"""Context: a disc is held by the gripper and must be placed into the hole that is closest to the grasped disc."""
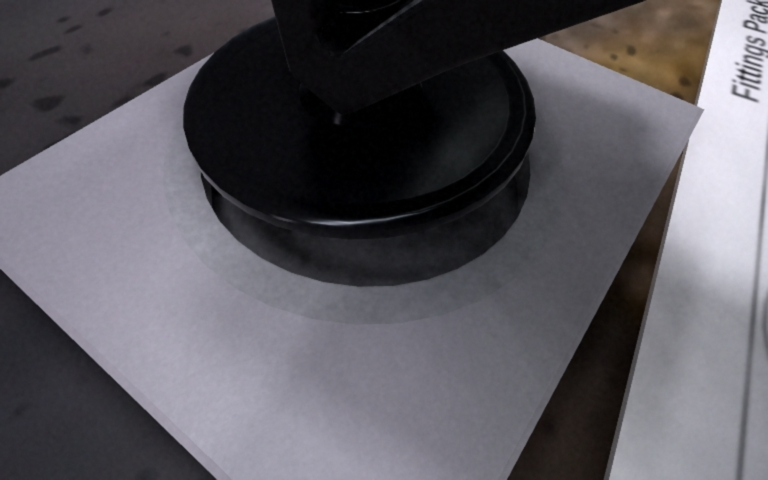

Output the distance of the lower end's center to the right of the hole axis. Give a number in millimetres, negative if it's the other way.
-1.8
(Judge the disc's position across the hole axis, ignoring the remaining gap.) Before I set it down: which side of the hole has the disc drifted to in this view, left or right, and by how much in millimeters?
Left, 1.8 millimeters
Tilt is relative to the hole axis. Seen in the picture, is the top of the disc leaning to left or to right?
left
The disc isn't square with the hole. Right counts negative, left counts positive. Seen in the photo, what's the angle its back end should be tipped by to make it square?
-2°
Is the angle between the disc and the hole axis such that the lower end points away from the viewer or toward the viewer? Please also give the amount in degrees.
1° toward
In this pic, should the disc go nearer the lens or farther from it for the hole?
Nearer
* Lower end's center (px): (361, 104)
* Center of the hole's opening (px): (368, 144)
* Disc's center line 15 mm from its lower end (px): (359, 42)
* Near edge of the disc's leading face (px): (356, 241)
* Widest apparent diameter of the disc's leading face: 344 px
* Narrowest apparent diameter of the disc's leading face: 226 px
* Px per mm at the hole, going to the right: 4.2
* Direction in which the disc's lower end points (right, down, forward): [-0.02, 0.58, 0.81]
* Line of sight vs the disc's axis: 52°
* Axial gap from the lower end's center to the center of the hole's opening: 9.0 mm
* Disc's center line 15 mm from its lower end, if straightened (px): (362, 43)
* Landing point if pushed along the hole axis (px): (361, 134)
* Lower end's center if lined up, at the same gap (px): (369, 115)
